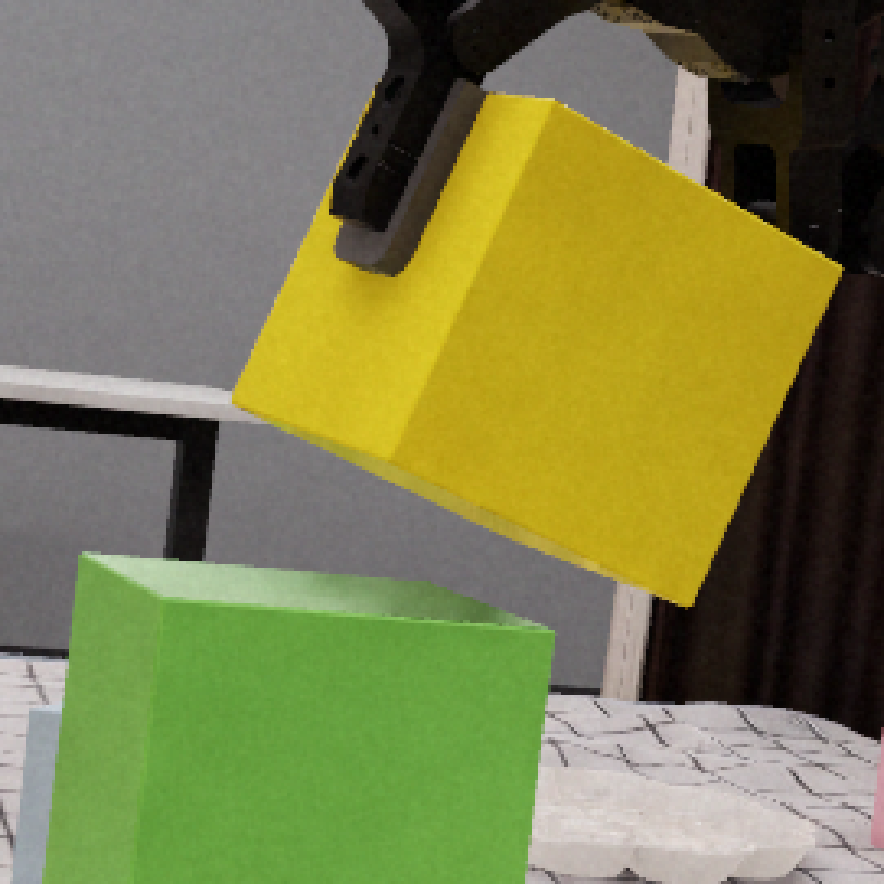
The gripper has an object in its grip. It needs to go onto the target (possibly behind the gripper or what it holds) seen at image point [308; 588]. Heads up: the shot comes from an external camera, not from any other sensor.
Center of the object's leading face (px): [453, 504]
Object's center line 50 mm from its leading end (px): [562, 264]
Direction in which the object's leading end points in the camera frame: [-0.41, 0.91, -0.08]
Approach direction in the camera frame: [-0.11, 0.99, 0.03]
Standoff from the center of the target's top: 17.3 mm
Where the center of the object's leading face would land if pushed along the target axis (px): [442, 595]
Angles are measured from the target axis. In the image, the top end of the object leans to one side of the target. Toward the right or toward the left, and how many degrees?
Toward the right, 18°
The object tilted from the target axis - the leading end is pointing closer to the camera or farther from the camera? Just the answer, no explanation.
Closer
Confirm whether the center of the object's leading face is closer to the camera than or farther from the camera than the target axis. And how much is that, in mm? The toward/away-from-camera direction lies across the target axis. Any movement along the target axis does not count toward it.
Can't tell exactly from this view: somewhere between 6.0 mm farther and 31.0 mm farther. A closer look or another angle would help.
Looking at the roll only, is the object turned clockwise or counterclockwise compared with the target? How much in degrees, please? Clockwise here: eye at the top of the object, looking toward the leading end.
Counterclockwise, 10°
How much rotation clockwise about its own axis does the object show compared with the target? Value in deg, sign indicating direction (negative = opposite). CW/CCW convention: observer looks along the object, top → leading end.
-10
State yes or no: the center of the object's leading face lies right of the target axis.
Yes
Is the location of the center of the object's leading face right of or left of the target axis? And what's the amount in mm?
Right, 24.9 mm
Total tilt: 19°
